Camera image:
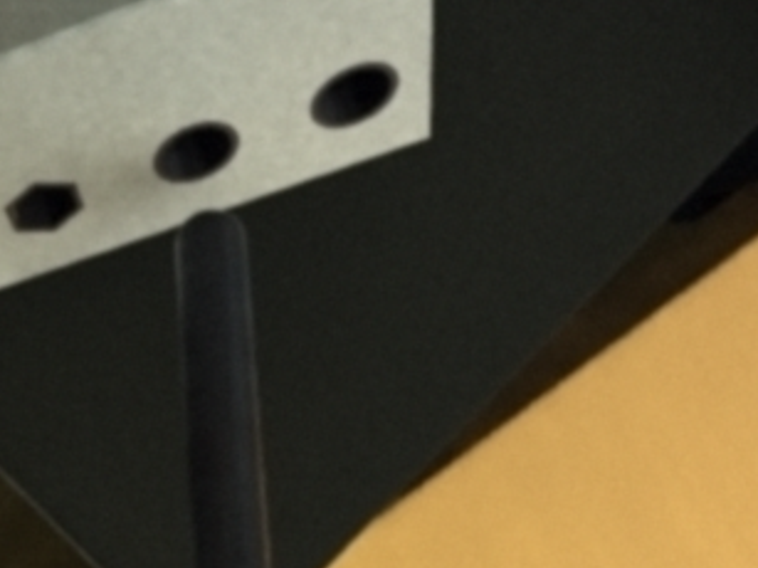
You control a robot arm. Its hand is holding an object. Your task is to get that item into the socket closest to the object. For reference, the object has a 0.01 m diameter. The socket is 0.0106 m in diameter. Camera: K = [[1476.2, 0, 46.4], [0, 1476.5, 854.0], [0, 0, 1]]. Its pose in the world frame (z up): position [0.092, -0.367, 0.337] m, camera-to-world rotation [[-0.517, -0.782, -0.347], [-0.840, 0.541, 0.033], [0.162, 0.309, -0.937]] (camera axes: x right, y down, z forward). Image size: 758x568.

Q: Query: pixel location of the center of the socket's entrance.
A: (196, 153)
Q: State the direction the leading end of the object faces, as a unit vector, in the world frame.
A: [0.59, -0.48, -0.64]
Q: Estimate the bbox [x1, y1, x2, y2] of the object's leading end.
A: [177, 201, 240, 250]
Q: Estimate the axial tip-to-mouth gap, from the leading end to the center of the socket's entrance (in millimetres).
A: 10.6 mm
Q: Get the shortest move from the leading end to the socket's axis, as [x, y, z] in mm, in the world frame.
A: [1.0, -0.7, 2.0]
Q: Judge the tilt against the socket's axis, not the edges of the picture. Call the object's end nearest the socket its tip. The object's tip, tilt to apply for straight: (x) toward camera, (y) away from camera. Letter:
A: x
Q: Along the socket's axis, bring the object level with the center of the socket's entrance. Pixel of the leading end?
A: (192, 164)
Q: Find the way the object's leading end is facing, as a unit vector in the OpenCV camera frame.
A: [0.00, -0.92, 0.38]
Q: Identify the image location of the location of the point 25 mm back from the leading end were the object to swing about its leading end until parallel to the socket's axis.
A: (251, 379)
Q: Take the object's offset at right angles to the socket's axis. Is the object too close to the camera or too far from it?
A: Too far
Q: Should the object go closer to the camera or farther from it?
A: Closer
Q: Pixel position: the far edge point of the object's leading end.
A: (214, 249)
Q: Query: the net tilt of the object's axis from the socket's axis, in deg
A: 16°
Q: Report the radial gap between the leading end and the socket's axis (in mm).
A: 2.3 mm
